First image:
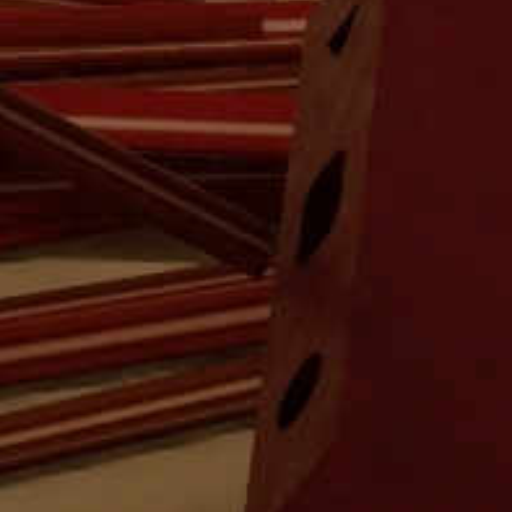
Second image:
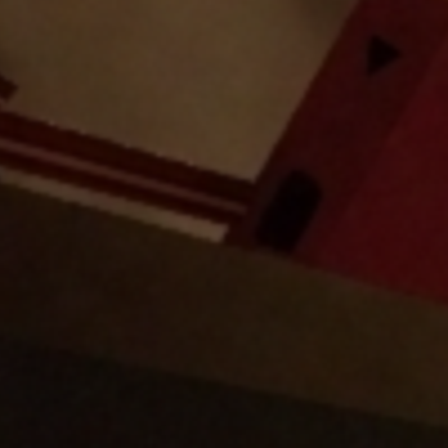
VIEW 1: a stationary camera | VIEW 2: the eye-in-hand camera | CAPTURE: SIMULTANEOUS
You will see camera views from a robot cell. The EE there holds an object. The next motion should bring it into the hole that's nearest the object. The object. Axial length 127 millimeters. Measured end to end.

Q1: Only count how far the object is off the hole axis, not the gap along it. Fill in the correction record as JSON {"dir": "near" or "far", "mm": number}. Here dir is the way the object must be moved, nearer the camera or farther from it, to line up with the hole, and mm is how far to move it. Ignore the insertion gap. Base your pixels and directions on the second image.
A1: {"dir": "near", "mm": 5.1}

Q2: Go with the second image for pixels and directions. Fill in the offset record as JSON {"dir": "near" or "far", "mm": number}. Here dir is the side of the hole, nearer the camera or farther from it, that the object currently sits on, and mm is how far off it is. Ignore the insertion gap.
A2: {"dir": "far", "mm": 5.1}
